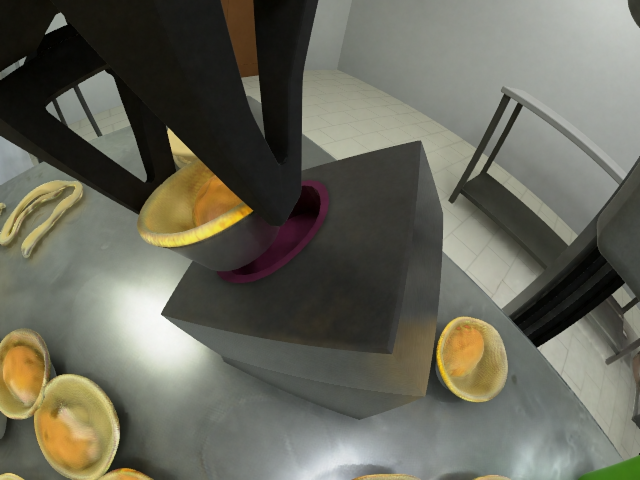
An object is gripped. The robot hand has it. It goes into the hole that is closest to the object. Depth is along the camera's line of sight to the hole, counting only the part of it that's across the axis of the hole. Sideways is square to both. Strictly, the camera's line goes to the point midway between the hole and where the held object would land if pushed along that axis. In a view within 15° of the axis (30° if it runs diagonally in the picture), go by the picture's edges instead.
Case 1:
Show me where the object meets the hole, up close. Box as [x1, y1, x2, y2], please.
[130, 150, 380, 400]
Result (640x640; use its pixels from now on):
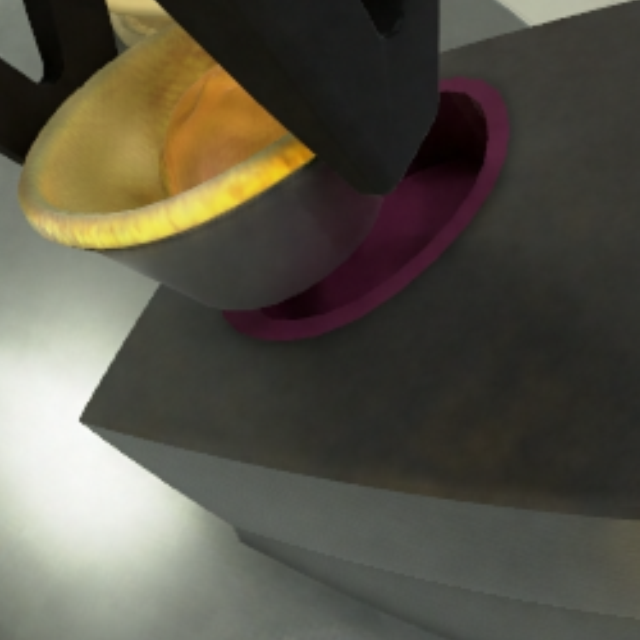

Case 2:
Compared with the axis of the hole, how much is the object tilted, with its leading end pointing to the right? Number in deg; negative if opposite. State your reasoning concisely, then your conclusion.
Leading end at [282, 225]
20 mm back along its center line: [215, 107]
If it were straight, that would be at [187, 117]
The difference has a component of 28.8 px to the right
At about 8.15 px/mm, that's 28.8 / 8.15 = 3.5 mm
Its tail end leans asin(3.5 / 20) = 10° that way, so its leading end points to the left
Final answer: -10

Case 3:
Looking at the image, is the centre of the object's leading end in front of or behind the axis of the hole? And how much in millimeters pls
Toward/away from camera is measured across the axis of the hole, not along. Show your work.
Leading end at [282, 225], hole at [355, 194]
Gap along the axis ≈ 5.7 mm
Pushed straight in, it lands at [307, 252]
Its miss has a component of 12.3 px toward the viewer
Scale that way ≈ 3.29 px/mm
Offset = 12.3 / 3.29 = 3.7 mm
Final answer: 3.7 mm in front

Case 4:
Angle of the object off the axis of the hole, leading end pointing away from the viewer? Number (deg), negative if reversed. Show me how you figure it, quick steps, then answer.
If it were straight, the object would be seen about 65° from end-on
It's seen about 56° from end-on
Its tail end leans 65 - 56 = 9° toward the viewer, so its leading end points away from the viewer
Final answer: 9
